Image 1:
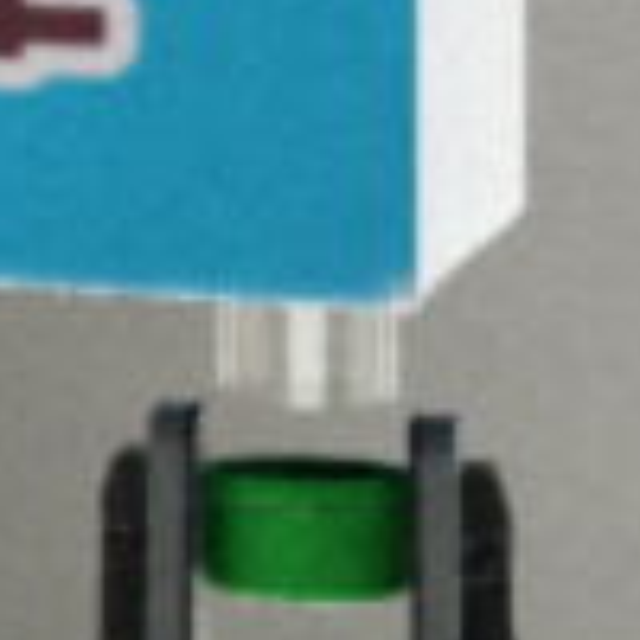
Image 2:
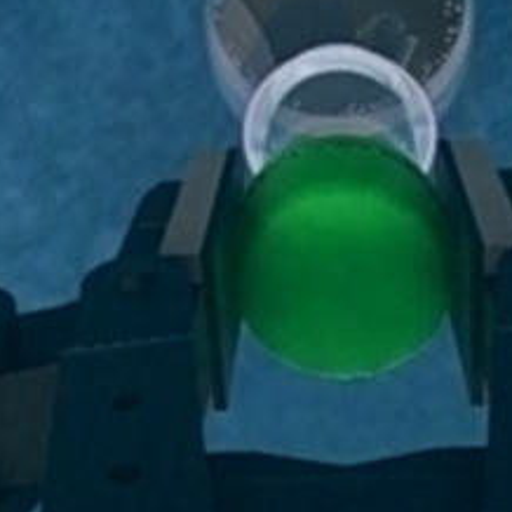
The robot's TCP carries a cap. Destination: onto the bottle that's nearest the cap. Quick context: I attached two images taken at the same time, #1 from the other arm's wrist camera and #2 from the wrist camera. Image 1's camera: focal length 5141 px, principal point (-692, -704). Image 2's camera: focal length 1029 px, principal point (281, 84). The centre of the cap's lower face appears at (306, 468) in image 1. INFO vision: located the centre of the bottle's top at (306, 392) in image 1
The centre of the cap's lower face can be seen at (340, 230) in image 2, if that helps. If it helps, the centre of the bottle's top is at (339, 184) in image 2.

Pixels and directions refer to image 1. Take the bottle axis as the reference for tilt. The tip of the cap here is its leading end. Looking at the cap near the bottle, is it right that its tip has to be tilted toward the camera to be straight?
Yes
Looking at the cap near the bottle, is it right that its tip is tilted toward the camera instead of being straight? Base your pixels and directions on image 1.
No
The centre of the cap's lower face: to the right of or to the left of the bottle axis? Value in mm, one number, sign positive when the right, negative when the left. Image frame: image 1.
0.1
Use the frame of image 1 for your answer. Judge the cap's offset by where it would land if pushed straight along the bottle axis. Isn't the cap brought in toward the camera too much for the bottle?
No
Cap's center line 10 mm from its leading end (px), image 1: (307, 540)
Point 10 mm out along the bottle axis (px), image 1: (306, 463)
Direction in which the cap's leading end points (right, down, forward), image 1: [0.01, -0.99, 0.10]
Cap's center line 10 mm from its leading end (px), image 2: (342, 262)
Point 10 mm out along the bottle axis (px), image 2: (340, 216)
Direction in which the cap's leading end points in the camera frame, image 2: [0.03, -0.32, 0.95]
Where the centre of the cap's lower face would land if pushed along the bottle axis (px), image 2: (340, 193)
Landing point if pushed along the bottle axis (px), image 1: (306, 390)
